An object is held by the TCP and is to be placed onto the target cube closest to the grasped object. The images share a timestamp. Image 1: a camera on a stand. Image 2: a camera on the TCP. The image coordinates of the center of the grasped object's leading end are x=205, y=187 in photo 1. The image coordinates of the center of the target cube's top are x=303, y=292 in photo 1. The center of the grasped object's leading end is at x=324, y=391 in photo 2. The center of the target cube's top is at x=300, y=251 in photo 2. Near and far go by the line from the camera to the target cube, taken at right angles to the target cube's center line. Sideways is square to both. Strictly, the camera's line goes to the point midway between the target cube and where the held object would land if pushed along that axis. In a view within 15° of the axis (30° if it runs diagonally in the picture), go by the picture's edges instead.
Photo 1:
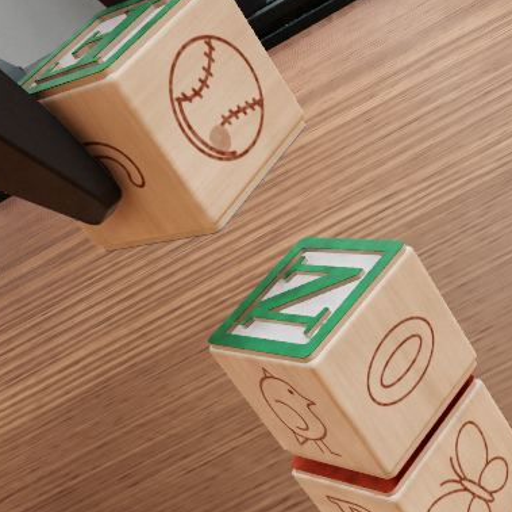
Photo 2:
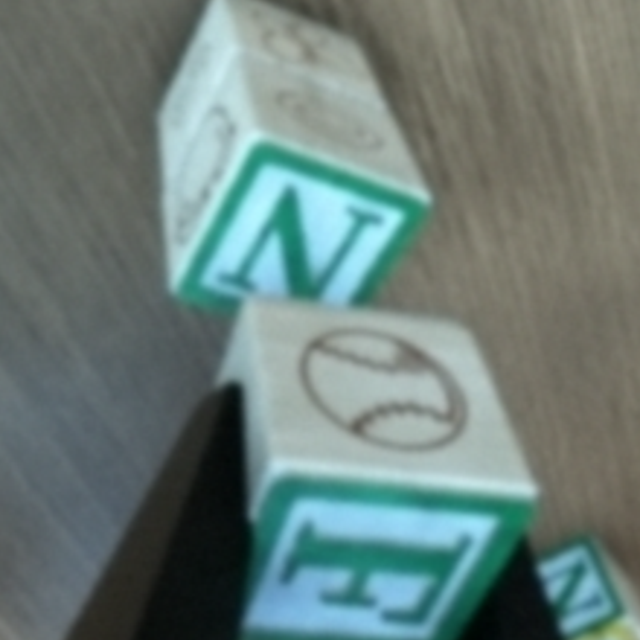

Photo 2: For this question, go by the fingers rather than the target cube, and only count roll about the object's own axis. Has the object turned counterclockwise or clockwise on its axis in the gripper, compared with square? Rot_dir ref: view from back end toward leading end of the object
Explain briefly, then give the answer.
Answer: Across its leading end, its midline runs from x=216, y=378 to x=426, y=403
Square in the fingers, that would run from x=224, y=361 to x=416, y=419
So it's rolled about 12° counterclockwise
Final answer: Counterclockwise
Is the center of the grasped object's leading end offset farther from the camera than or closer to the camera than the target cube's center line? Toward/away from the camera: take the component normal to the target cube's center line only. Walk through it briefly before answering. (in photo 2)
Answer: Photo 2: leading end at x=324, y=391, target cube at x=300, y=251
Photo 1: leading end at x=205, y=187, target cube at x=303, y=292
Let g be the gap along the axis, d the offset away from photo 2's camera, and s the offset to the right in photo 2
s ≈ -1.7 mm
In photo 2 it looks 18.5 mm out along the axis: 0.6 g + 0.8 d + 0.01 s = 18.5
In photo 1 it looks 23.6 mm out along the axis: 0.89 g + 0.17 d - 0.43 s = 23.6
Solving: g = 24.8 mm, d = 4.5 mm
Final answer: Farther
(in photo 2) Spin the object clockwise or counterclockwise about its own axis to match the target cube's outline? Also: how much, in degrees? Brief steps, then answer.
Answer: Across its leading end, its midline runs from x=216, y=378 to x=426, y=403
Matched to the target cube, that would run from x=224, y=362 to x=417, y=418
So it's rolled about 11° counterclockwise
Final answer: 11° clockwise
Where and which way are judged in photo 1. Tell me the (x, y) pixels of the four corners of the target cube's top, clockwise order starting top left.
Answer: x=301, y=236, x=407, y=239, x=306, y=359, x=204, y=343
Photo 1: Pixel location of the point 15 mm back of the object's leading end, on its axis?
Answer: x=154, y=114
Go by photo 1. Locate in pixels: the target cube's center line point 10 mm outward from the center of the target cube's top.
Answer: x=274, y=249
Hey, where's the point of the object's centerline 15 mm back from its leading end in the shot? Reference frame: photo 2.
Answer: x=344, y=477
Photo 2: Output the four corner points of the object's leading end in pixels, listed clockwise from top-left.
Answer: x=244, y=289, x=466, y=321, x=390, y=476, x=192, y=456
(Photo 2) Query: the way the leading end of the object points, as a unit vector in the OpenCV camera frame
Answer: [-0.10, -0.62, 0.78]
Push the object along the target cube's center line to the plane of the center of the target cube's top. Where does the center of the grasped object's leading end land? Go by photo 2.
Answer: x=295, y=278
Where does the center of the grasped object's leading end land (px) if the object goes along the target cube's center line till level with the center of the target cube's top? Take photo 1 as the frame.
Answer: x=282, y=297
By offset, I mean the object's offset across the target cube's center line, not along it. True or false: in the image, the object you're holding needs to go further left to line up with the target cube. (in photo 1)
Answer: False
